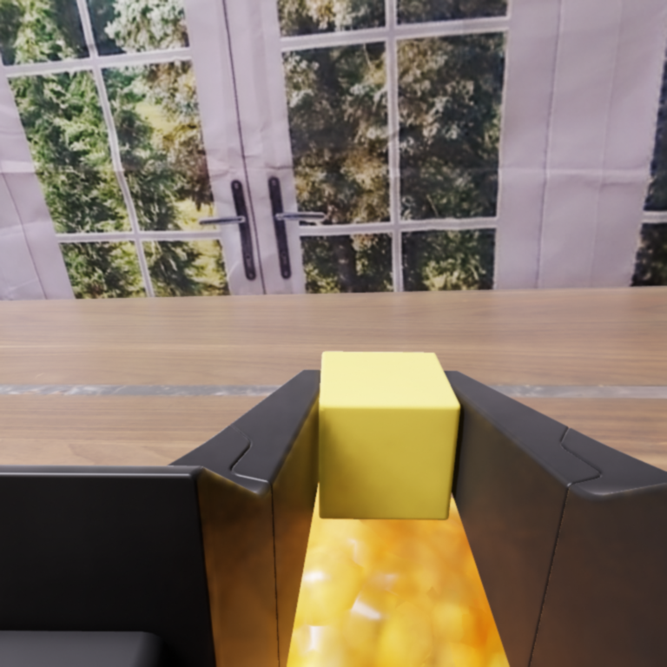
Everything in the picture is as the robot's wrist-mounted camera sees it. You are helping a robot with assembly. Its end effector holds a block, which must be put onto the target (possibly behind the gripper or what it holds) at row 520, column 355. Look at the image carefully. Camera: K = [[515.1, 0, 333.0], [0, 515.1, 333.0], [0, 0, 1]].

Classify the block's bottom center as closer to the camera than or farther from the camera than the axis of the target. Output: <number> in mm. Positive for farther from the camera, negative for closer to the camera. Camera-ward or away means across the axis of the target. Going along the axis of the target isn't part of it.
-7.1

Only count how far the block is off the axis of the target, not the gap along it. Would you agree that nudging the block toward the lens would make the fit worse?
Yes

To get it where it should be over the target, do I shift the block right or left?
left

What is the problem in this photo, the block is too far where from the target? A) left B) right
B

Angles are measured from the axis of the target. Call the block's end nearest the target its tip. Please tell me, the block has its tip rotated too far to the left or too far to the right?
Too far to the left.

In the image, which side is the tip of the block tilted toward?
Left

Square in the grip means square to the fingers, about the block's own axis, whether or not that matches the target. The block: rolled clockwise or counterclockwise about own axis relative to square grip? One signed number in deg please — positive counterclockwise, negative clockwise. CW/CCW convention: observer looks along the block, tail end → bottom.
0

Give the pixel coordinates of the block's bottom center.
(378, 481)

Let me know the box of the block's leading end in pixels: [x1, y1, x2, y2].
[318, 448, 449, 521]

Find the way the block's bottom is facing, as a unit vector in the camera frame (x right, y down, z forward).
[-0.01, 0.94, 0.35]

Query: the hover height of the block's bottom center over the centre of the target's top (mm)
16.4 mm

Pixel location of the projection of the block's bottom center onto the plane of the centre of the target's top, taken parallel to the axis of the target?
(381, 541)
